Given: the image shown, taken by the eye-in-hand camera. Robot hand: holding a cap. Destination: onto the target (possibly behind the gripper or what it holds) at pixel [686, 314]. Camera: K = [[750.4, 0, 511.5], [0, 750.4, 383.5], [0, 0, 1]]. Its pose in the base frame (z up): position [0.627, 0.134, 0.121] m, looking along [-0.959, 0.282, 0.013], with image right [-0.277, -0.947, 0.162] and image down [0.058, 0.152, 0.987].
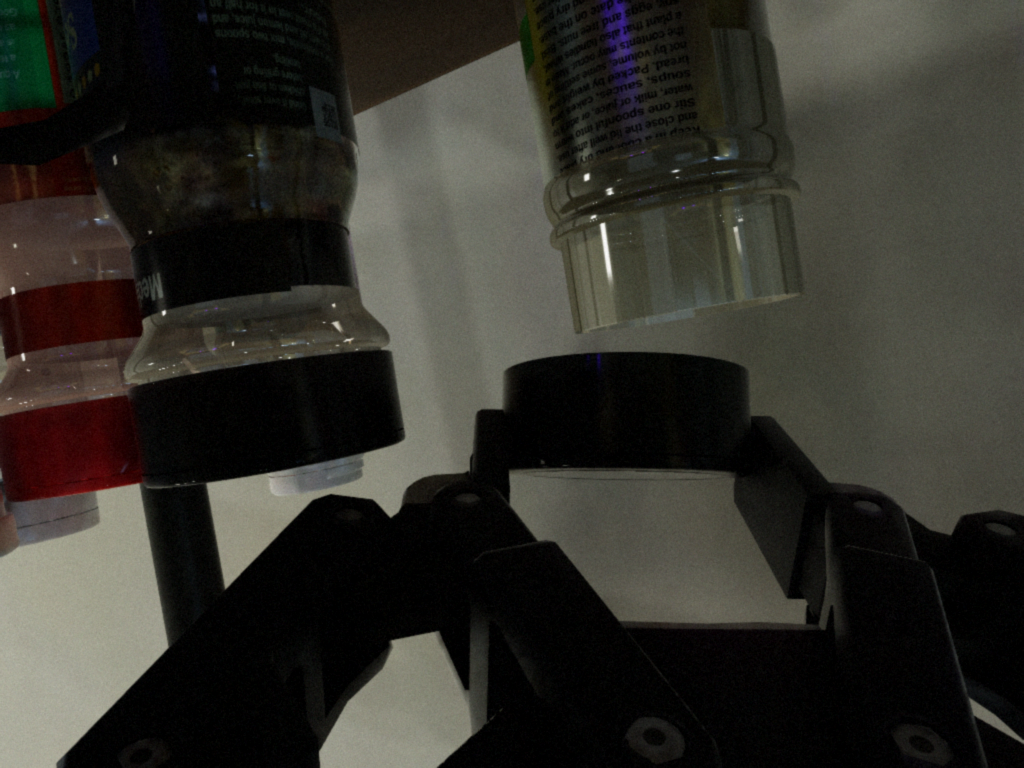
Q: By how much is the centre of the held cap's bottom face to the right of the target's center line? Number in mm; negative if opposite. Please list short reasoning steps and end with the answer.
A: Leading end at (623, 376), target at (686, 314)
Gap along the axis ≈ 11.3 mm
Pushed straight on, it lands at (615, 326)
Its miss has a component of 72.3 px left
Scale that way ≈ 4.53 px/mm
Offset = 72.3 / 4.53 = 16.0 mm
=> -16.0

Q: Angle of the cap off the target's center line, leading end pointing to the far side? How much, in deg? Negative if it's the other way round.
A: 12

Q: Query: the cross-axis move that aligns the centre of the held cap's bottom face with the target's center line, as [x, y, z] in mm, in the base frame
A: [-5.1, -15.5, 0.0]

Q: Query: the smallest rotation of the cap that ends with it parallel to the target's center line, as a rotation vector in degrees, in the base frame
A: [7, -13, 0]

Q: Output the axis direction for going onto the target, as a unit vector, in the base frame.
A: [0.00, 0.00, -1.00]

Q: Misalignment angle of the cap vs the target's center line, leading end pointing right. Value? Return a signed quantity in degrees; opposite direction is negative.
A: 8

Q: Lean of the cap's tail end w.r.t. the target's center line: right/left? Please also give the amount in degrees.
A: 8° left

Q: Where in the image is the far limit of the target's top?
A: (682, 319)

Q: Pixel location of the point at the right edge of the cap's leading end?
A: (749, 373)

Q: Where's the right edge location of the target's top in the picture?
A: (798, 295)

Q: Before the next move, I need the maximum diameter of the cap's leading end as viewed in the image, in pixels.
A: 246

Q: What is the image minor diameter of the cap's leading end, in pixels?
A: 43

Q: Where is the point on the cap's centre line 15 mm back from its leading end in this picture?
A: (623, 442)

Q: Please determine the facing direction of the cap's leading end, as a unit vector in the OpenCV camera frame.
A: [0.02, -0.99, 0.16]

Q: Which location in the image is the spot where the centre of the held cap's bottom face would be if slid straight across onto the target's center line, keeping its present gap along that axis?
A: (694, 364)
